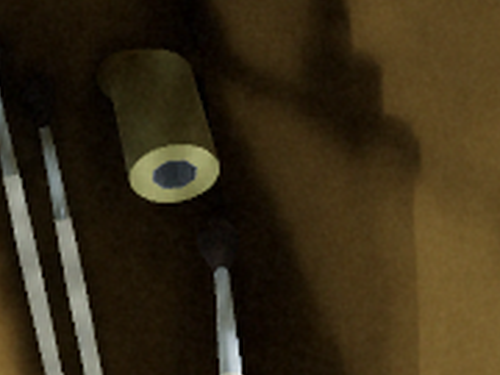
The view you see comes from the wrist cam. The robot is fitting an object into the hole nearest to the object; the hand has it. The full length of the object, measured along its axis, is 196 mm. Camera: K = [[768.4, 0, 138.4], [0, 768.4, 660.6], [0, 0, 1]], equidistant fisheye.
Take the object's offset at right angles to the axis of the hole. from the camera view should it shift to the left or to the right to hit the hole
to the left
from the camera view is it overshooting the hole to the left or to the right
to the right
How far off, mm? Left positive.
-8.9 mm
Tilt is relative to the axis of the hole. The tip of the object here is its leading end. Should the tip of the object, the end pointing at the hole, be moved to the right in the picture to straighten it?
No
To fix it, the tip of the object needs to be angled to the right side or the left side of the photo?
It needs to be angled to the left side.
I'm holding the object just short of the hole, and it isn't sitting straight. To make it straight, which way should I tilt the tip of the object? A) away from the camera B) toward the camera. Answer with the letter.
B
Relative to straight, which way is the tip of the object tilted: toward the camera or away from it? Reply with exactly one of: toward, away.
away
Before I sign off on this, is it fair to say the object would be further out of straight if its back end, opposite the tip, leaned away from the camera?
No
